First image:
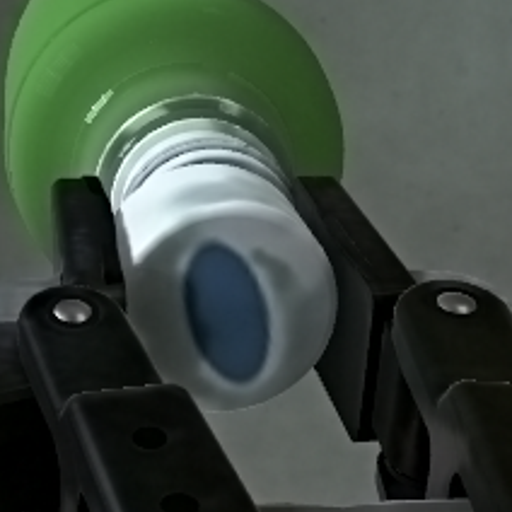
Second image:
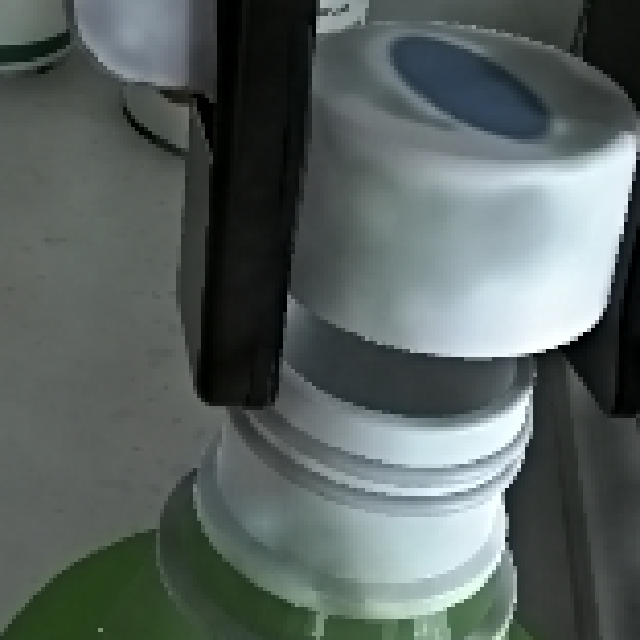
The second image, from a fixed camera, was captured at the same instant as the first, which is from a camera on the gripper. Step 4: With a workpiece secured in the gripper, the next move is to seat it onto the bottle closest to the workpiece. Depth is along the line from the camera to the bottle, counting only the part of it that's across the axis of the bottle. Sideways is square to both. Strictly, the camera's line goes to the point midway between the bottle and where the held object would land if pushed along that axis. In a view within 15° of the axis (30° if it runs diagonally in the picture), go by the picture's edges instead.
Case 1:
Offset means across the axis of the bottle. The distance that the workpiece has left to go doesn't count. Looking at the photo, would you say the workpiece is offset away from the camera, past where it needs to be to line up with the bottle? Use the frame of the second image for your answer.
Yes
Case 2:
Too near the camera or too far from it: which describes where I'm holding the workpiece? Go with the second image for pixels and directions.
Too far from it.
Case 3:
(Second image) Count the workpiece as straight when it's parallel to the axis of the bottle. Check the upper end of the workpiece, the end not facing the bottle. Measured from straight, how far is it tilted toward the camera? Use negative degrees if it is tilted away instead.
-3°
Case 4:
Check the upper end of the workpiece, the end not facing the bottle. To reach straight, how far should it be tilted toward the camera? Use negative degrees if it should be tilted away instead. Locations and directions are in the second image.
3°
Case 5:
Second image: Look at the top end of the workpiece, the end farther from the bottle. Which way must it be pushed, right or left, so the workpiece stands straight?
Right
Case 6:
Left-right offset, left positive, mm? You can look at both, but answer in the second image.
-2.2 mm
